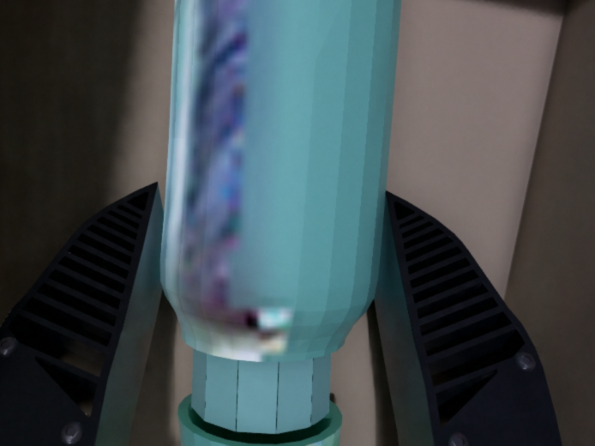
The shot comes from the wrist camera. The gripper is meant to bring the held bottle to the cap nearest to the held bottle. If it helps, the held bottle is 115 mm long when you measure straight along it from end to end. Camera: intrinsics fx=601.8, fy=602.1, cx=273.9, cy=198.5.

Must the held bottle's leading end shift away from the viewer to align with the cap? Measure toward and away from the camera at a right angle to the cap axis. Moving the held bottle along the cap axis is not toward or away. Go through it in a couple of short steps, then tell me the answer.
Leading end at (260, 403), cap at (260, 410)
Gap along the axis ≈ 1.3 mm
Pushed straight in, it lands at (260, 408)
Its miss has a component of 2.5 px away from the viewer
Scale that way ≈ 1.64 px/mm
Offset = 2.5 / 1.64 = 1.5 mm
Answer: no
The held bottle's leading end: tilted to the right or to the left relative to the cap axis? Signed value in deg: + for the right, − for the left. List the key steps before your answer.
Leading end at (260, 403)
50 mm back along its center line: (268, 203)
If it were straight, that would be at (270, 203)
The difference has a component of 2.4 px to the left
At about 4.09 px/mm, that's 2.4 / 4.09 = 0.6 mm
Its tail end leans asin(0.6 / 50) = 1° that way, so its leading end points to the right
Answer: 1
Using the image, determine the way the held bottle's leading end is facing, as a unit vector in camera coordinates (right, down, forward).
[-0.04, 1.00, 0.06]
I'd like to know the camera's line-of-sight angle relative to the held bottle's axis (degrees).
68°
